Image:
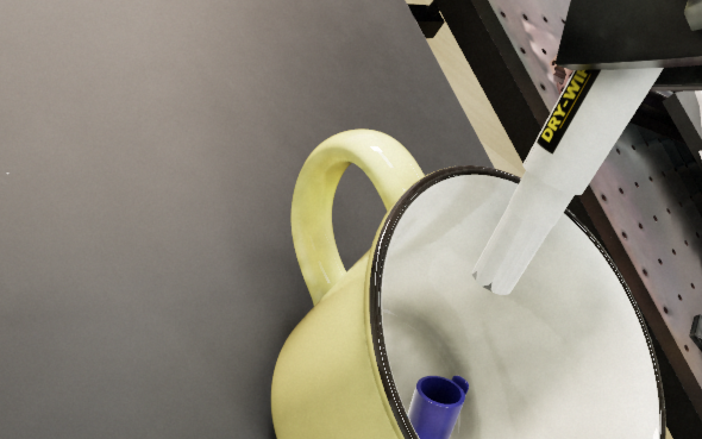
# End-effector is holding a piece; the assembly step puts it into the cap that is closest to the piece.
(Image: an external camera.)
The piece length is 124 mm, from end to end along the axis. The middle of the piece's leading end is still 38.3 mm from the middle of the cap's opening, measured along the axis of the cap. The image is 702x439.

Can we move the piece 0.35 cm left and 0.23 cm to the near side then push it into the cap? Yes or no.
No. Swing the piece's back end 10.0 deg left and 5.5 deg to the far side, pivoting on its leading end. Then make that move, and guide it straight in.
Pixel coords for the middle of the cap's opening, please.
[440, 390]
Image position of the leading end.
[491, 281]
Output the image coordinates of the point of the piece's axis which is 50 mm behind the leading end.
[607, 86]
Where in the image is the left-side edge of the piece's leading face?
[471, 271]
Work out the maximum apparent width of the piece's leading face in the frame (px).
44 px
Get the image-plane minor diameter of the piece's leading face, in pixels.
19 px
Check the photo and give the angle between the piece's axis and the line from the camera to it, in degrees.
64.8 deg
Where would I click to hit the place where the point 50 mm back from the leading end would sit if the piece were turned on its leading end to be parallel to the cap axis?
[566, 72]
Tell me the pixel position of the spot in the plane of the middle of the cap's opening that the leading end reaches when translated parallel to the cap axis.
[452, 390]
